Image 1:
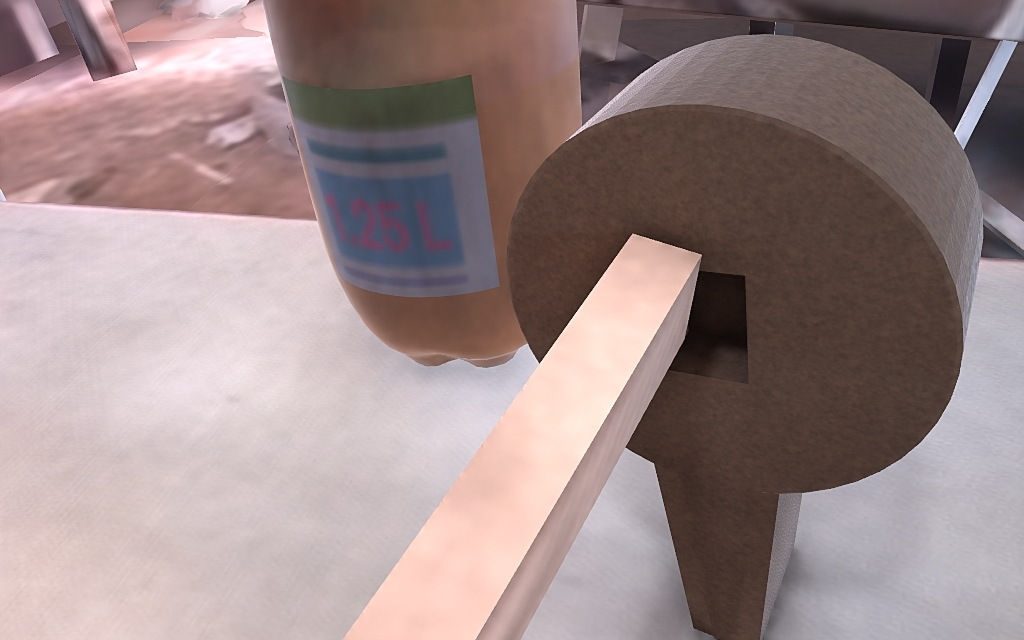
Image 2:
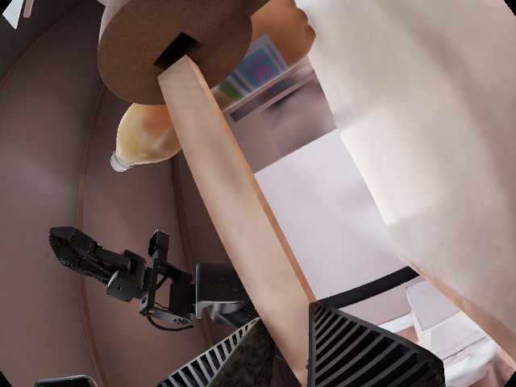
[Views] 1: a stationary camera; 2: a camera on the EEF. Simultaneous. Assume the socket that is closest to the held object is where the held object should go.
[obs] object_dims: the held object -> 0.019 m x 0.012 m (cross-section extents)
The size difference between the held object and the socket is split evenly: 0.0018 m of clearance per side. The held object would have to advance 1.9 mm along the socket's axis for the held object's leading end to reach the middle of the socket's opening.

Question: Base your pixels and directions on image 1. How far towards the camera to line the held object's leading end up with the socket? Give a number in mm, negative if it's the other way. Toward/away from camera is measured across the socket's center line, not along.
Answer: -4
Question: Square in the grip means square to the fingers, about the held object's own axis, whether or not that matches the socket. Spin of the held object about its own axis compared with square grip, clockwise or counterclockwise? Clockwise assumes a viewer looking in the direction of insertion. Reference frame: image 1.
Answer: Clockwise
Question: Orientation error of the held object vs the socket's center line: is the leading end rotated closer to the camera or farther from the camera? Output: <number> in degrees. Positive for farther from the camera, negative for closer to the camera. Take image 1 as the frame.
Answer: -3
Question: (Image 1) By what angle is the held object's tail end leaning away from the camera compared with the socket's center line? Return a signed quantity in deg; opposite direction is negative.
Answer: 3
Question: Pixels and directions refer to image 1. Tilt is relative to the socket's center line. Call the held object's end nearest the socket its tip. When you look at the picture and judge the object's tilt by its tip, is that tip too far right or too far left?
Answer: The tip is too far left.
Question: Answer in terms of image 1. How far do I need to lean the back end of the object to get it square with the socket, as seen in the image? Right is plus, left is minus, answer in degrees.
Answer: -2°
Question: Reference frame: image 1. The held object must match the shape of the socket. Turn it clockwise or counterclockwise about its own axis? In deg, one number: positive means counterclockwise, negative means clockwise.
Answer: 14
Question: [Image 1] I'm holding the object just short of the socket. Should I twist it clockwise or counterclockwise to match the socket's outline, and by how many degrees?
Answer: Counterclockwise, 14 degrees.
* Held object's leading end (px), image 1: [659, 287]
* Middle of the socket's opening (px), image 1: [702, 326]
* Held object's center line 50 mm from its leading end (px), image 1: [524, 504]
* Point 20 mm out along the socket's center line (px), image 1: [661, 396]
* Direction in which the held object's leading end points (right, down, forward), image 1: [0.48, -0.60, 0.65]
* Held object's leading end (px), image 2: [177, 71]
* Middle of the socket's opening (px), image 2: [178, 54]
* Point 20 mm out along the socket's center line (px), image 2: [187, 79]
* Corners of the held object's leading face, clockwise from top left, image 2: [157, 77], [186, 54], [197, 66], [170, 87]
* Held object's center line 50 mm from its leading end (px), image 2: [209, 145]
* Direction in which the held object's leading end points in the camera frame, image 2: [-0.44, -0.88, 0.18]
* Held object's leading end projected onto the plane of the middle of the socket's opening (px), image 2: [177, 69]
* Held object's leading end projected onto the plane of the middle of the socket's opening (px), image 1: [663, 282]
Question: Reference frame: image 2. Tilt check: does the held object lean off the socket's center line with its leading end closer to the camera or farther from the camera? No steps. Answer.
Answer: Farther
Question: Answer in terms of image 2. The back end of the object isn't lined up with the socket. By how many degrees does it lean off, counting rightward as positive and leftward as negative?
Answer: +3°
